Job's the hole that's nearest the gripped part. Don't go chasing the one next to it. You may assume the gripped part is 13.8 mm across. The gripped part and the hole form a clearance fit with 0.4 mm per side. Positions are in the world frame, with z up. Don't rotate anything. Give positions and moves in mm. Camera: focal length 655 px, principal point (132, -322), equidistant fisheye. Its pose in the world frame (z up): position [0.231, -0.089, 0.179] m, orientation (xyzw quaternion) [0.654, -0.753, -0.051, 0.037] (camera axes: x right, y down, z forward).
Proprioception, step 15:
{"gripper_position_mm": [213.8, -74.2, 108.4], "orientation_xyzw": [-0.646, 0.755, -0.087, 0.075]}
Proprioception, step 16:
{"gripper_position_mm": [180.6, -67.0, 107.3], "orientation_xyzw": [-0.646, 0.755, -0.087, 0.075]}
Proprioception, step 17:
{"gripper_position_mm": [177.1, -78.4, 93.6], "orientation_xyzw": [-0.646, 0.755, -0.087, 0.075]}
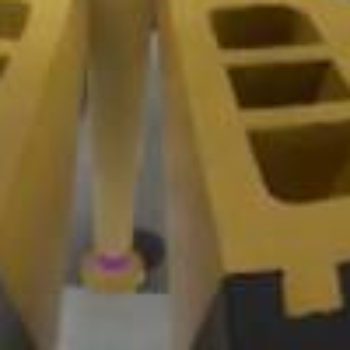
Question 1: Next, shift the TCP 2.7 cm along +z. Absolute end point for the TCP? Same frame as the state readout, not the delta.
[177.1, -78.4, 120.6]

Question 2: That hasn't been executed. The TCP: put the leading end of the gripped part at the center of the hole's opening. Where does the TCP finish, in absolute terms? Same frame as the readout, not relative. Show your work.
Now at [177.1, -78.4, 93.6]
Move by [-3.4, -4.5, -8.9]
x: 177.1 - 3.4 = 173.7
y: -78.4 - 4.5 = -82.9
z: 93.6 - 8.9 = 84.7
Answer: [173.7, -82.9, 84.7]
